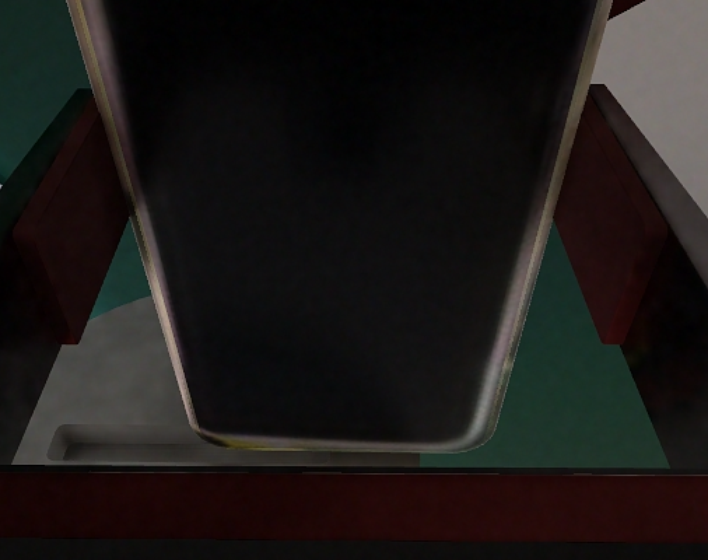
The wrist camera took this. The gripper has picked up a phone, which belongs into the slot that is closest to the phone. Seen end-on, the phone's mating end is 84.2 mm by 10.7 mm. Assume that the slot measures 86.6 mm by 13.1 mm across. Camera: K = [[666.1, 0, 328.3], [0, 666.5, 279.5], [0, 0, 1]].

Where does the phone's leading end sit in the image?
(342, 438)
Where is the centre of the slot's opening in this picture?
(189, 443)
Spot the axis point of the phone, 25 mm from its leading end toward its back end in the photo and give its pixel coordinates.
(341, 386)
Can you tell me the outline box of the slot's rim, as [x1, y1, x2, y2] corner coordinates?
[43, 424, 331, 464]
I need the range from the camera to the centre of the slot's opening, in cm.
21.4 cm
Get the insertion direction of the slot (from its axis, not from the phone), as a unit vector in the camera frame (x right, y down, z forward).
[0.04, 0.72, 0.69]
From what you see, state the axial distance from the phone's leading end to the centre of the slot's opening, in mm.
6 mm
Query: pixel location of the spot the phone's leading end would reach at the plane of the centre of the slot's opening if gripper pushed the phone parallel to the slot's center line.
(342, 450)
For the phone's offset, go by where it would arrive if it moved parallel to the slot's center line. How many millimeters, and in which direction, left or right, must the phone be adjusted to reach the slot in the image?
45 mm, left
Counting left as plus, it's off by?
-45 mm
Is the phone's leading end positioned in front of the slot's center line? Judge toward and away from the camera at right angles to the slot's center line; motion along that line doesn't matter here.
Yes
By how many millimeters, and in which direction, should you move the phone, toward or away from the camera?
15 mm away from the camera
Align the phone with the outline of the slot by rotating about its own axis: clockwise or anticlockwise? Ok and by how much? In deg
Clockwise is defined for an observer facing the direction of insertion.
0 degrees
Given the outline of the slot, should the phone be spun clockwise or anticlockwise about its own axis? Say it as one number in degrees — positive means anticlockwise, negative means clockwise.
0
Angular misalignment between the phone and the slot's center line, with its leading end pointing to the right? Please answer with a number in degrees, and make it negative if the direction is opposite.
-1
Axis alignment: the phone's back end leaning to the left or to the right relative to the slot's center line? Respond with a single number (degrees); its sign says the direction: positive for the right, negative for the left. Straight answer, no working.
1
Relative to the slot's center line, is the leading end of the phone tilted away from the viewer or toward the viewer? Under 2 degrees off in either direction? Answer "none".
none
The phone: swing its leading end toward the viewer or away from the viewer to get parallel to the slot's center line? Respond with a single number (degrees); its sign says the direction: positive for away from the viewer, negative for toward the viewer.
-1
